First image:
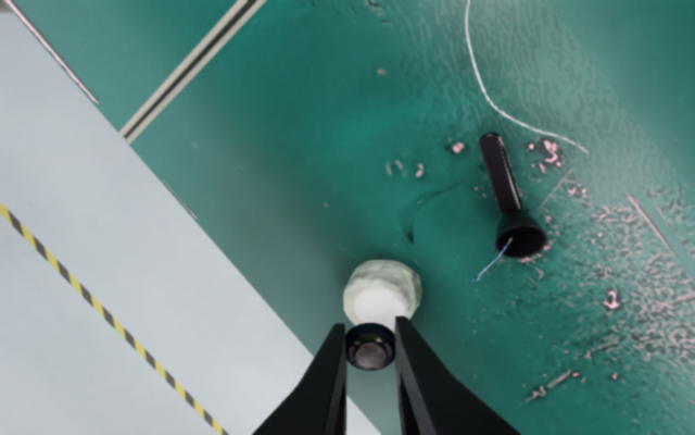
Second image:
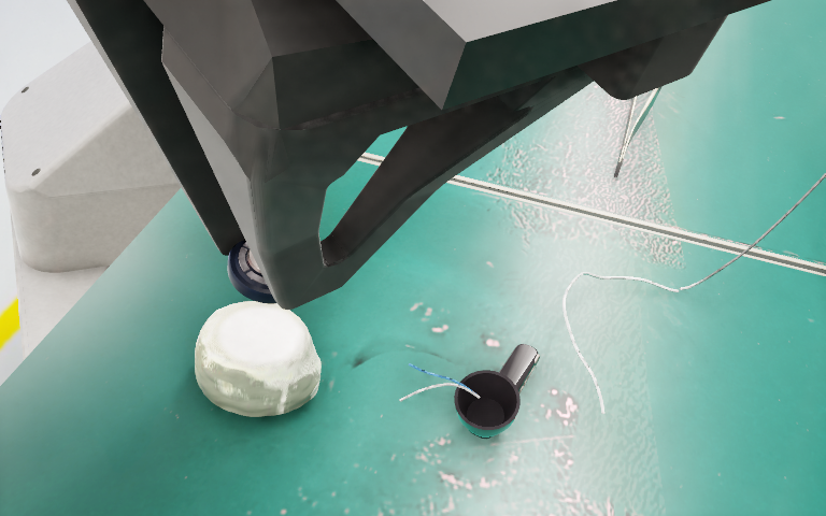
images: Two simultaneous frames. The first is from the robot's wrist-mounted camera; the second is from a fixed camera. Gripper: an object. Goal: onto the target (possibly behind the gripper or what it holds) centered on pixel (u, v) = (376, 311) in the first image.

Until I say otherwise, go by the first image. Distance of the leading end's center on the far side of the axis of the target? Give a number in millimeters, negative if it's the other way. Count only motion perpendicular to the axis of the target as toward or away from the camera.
-2

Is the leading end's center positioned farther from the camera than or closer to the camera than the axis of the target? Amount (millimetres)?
2 mm closer

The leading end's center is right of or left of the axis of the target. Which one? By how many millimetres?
1 mm right

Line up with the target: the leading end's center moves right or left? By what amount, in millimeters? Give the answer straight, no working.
1 mm left

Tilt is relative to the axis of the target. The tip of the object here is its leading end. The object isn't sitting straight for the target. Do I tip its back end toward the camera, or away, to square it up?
Away

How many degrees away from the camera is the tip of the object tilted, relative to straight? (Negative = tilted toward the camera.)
3°

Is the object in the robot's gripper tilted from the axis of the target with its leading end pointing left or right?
Left

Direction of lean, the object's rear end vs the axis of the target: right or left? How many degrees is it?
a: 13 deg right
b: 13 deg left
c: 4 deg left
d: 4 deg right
a

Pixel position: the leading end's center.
[370, 343]

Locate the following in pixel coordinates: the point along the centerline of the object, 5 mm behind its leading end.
[370, 356]

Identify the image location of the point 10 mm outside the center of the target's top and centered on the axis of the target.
[370, 332]

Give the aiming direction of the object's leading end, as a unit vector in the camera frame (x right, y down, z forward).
[0.02, -0.44, 0.90]

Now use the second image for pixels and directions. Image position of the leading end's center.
[267, 271]

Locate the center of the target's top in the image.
[255, 332]

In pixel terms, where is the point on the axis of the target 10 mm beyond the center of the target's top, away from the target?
[256, 296]

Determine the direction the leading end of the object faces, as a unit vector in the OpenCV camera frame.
[-0.27, 0.63, 0.73]

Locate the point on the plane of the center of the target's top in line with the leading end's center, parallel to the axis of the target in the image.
[266, 332]

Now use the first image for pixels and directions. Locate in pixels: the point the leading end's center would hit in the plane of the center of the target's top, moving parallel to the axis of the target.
[380, 307]
